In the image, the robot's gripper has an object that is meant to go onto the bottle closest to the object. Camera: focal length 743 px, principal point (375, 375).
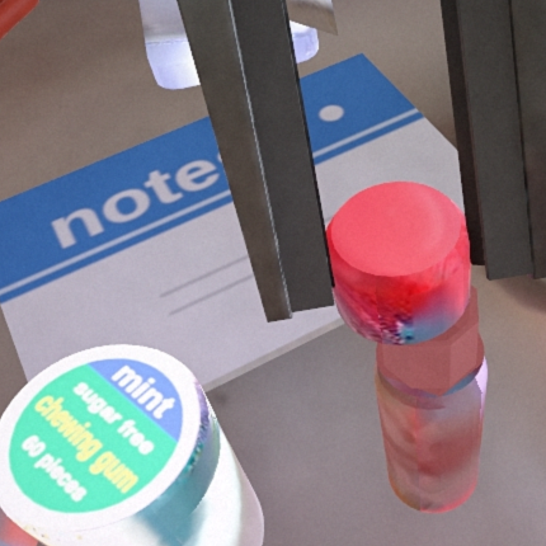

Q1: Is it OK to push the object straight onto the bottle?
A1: No. Move the object 5.6 mm right and 2.4 mm farther from the camera. Then guide it straight on.
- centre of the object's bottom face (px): (402, 291)
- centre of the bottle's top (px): (428, 306)
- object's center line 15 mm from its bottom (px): (397, 242)
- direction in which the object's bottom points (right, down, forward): [0.09, 0.54, 0.83]
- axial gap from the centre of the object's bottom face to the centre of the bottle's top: 8.8 mm
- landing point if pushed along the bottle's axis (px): (404, 316)
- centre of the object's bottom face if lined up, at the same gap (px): (427, 280)
